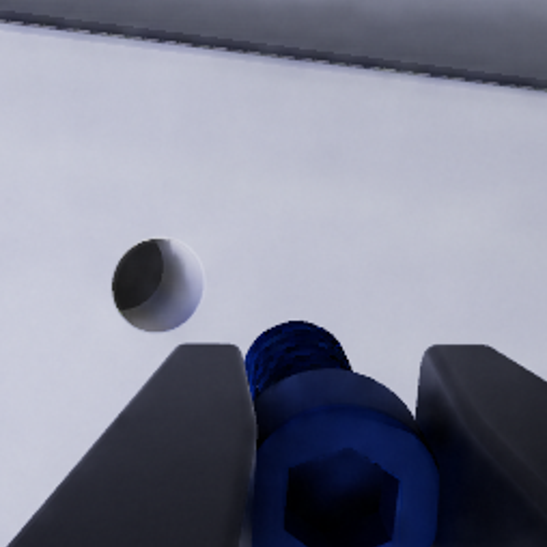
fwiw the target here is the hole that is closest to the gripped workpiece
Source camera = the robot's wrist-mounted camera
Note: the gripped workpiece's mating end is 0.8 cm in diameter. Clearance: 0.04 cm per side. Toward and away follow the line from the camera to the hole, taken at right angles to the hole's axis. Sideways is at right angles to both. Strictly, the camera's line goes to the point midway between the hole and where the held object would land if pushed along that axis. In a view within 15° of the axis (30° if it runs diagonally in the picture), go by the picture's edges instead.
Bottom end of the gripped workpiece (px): [294, 369]
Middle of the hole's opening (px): [158, 285]
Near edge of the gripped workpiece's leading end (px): [247, 344]
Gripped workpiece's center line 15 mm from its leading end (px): [315, 433]
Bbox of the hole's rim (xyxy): [113, 238, 202, 331]
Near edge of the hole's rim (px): [118, 265]
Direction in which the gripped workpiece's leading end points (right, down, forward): [0.01, -0.25, 0.97]
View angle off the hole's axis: 17.7°
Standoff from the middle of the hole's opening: 35.4 mm
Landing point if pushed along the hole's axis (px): [165, 303]

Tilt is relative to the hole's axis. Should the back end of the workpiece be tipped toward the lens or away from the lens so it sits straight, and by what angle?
Away from the lens, 10.3°

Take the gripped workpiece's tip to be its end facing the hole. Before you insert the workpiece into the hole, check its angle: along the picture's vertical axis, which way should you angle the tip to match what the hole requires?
Down

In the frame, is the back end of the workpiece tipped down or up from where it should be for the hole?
down

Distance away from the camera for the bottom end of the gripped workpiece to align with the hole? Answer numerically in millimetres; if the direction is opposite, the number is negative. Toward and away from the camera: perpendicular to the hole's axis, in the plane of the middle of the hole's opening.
-1.4

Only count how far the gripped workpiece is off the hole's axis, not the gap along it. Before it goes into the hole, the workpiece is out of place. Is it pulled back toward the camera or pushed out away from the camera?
Pushed out
